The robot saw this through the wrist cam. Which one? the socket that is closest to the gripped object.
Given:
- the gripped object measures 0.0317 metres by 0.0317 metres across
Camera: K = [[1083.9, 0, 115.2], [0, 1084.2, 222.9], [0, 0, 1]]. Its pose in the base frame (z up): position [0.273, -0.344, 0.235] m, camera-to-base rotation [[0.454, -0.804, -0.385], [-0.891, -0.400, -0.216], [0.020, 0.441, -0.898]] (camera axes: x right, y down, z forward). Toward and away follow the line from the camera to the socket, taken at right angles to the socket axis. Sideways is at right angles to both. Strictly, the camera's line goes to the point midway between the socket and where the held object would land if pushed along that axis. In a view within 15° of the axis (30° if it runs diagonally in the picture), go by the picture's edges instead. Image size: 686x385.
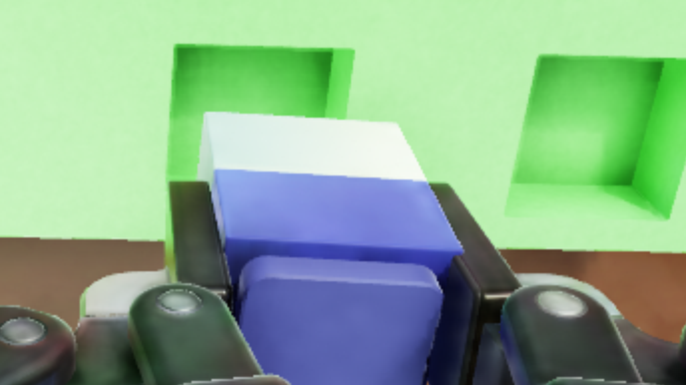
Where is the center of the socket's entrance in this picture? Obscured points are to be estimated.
(256, 131)
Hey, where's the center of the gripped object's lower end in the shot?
(286, 200)
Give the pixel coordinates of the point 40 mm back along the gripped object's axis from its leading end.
(326, 343)
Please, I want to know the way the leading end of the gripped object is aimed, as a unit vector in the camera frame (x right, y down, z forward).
[0.00, -0.51, 0.86]
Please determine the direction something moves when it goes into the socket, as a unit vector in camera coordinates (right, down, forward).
[-0.02, -0.44, 0.90]
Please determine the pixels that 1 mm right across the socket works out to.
5.1
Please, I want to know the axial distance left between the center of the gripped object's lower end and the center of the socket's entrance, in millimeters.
32.5 mm
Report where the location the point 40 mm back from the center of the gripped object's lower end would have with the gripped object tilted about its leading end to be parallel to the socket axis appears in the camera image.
(334, 324)
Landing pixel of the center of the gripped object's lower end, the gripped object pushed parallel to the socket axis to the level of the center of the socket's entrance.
(260, 131)
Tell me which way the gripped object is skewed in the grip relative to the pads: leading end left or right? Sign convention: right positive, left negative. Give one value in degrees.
0
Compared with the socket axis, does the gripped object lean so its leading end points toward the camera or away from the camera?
toward
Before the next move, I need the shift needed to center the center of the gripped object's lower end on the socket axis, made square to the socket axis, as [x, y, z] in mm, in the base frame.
[-0.4, 0.6, 0.0]
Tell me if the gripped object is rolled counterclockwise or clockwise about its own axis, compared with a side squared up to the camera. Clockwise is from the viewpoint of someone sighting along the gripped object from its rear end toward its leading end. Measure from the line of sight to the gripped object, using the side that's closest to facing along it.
clockwise
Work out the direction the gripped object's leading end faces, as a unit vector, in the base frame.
[0.08, 0.02, -1.00]
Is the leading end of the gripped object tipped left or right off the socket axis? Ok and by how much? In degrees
right, 3°
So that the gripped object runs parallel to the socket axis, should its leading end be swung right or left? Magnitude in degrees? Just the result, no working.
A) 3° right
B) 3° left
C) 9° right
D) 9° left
B
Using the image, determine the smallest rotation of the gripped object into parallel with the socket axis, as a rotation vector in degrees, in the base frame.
[-1, 5, 0]
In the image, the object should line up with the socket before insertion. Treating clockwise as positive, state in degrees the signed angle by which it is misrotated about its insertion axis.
+2°
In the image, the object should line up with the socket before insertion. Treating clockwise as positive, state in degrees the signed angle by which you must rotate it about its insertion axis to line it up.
-2°
